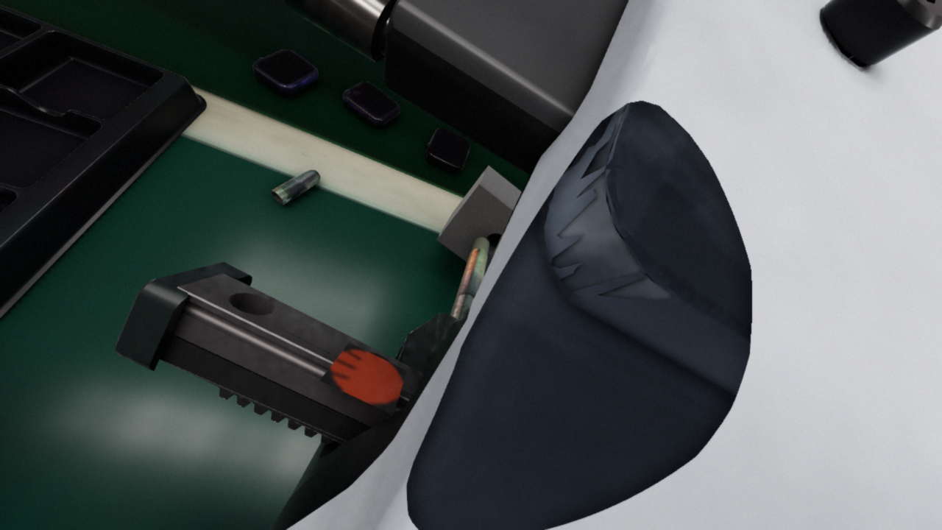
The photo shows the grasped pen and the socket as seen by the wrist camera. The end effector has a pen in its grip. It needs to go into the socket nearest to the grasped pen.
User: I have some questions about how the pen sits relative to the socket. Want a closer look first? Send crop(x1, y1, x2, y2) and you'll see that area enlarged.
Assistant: crop(440, 190, 540, 290)
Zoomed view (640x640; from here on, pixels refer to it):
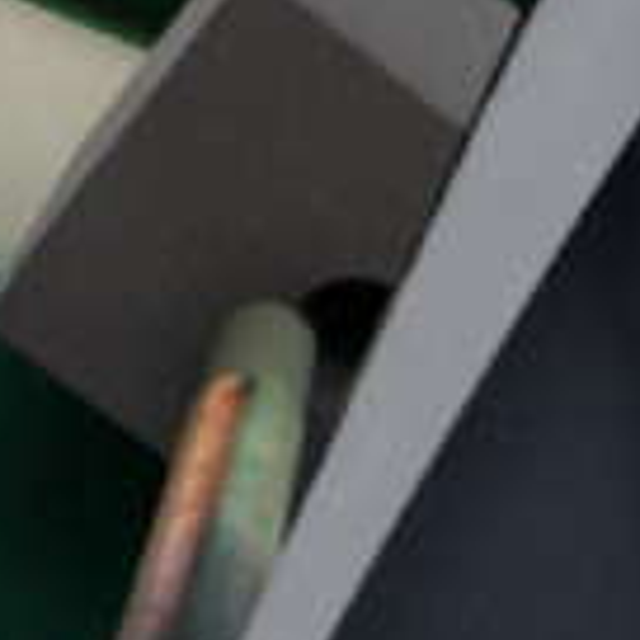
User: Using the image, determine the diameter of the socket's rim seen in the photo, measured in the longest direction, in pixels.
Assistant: 155
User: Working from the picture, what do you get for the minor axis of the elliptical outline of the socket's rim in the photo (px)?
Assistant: 141
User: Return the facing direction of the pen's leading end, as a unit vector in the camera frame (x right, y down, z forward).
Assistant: [0.14, -0.49, 0.86]
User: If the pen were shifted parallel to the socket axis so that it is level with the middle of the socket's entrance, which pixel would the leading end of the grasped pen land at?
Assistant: [272, 326]
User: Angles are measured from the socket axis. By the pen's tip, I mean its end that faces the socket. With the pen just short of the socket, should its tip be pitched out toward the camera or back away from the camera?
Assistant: Back away from the camera
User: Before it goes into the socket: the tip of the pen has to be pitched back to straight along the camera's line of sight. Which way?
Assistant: Away from the lens
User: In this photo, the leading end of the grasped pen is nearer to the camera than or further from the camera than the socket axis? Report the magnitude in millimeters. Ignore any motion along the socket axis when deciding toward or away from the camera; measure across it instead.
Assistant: 0.5 mm nearer
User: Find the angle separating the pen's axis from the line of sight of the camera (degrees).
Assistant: 26
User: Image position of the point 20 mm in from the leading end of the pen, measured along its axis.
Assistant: [243, 436]
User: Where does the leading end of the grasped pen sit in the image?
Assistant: [268, 341]
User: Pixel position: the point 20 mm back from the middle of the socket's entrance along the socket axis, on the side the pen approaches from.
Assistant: [341, 439]
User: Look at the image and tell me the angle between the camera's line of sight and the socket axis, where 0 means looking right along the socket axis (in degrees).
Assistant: 24
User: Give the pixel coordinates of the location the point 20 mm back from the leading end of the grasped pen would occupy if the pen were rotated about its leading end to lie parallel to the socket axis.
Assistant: [243, 431]
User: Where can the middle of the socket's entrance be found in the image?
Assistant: [357, 350]
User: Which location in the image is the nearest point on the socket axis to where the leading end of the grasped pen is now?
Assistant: [354, 365]
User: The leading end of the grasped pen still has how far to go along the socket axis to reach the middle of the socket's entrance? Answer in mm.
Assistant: 3.6 mm
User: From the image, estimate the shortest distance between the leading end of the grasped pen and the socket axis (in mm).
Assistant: 8.8
